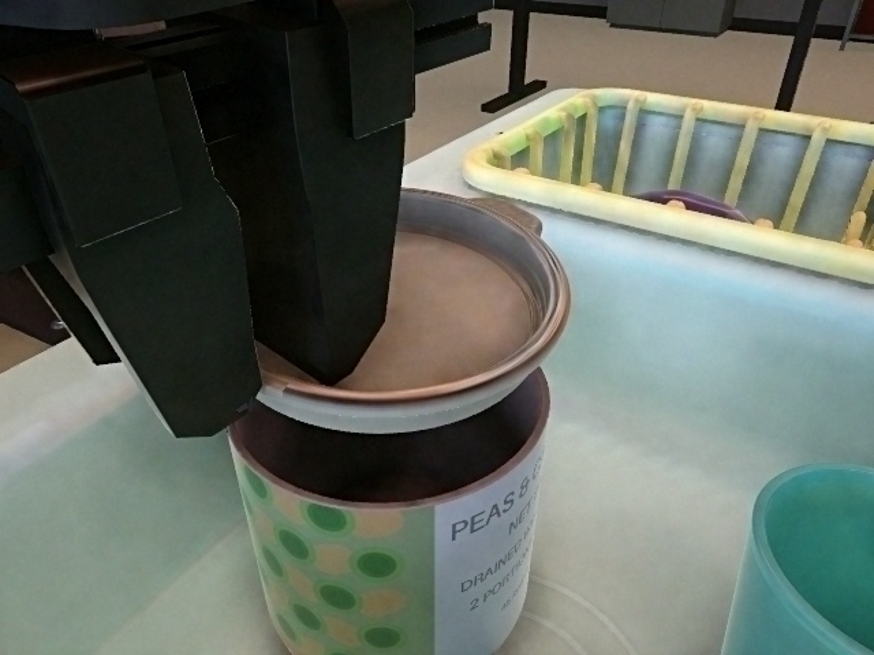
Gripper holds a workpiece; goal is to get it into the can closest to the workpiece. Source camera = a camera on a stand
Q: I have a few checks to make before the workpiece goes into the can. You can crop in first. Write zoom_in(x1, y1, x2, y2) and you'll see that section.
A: zoom_in(90, 100, 630, 640)
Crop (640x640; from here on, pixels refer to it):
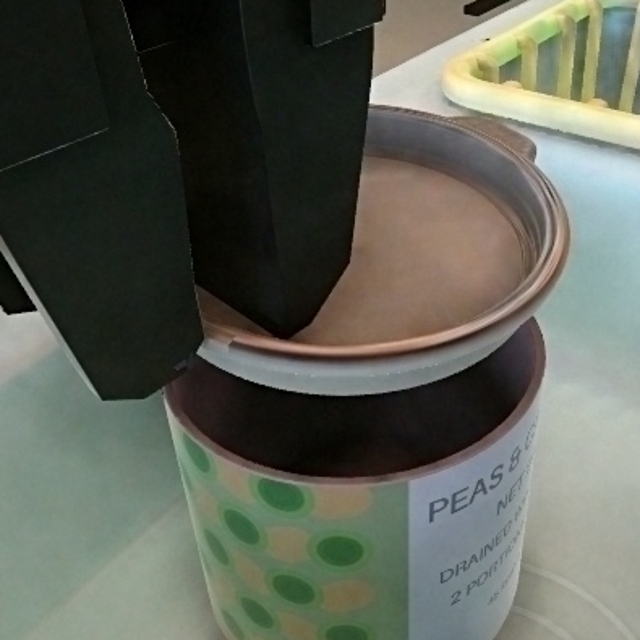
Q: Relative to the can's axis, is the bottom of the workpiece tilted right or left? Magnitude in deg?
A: 2° left
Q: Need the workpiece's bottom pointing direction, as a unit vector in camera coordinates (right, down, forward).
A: [-0.04, 0.78, 0.63]
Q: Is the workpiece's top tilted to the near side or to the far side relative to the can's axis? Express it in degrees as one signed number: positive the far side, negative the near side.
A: -6
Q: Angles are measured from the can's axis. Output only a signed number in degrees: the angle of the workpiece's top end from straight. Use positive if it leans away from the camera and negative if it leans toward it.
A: -6
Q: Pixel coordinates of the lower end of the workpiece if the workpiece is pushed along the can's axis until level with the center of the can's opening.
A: (352, 339)
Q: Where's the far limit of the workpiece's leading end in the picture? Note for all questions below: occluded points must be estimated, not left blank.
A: (344, 155)
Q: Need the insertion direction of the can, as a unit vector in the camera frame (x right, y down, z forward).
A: [0.00, 0.83, 0.55]
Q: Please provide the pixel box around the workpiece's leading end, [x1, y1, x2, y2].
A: [150, 156, 537, 397]
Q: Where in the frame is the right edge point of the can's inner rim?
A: (532, 328)
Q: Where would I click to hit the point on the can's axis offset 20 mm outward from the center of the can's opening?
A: (350, 235)
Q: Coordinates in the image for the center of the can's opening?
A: (355, 338)
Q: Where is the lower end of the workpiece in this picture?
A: (348, 254)
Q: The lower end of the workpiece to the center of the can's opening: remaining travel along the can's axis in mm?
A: 17 mm
